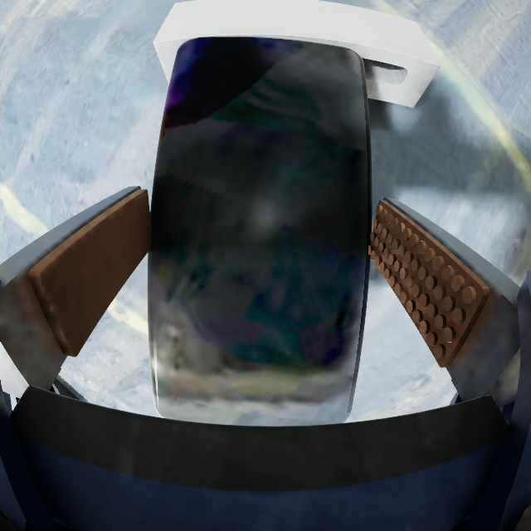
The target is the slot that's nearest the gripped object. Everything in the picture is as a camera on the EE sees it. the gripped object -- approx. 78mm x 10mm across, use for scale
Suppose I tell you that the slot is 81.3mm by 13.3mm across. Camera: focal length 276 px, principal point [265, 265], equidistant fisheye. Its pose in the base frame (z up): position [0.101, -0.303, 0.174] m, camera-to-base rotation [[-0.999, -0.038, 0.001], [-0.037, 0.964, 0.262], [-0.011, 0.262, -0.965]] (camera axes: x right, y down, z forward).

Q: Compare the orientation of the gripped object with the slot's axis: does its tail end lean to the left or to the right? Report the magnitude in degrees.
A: left, 3 degrees
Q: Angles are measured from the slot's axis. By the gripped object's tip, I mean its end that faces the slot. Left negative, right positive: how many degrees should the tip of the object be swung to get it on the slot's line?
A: -3°
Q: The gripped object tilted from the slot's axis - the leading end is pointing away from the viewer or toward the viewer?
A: toward
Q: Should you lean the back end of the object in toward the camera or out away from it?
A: toward
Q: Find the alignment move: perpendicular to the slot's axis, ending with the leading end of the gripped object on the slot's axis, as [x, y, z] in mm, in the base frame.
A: [-27.0, 6.0, -12.8]
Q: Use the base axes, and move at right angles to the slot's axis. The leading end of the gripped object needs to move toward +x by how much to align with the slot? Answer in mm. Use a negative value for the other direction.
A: -27.0
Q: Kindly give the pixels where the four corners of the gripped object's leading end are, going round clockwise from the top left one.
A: [188, 35], [354, 46], [349, 57], [192, 47]
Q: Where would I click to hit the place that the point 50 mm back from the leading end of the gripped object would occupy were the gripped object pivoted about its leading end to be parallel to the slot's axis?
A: [267, 125]
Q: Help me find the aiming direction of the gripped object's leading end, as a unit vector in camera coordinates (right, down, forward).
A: [0.05, -1.00, -0.05]
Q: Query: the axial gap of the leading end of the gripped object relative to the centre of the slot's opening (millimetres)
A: 5.4 mm
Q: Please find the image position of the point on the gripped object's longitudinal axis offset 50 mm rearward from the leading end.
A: [265, 141]
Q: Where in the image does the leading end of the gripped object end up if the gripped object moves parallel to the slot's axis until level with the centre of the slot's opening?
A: [272, 35]
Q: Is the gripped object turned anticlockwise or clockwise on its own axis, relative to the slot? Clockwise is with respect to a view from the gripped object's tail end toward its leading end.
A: clockwise
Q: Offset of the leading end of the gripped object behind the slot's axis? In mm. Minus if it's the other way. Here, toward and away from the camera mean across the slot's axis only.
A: -18.1
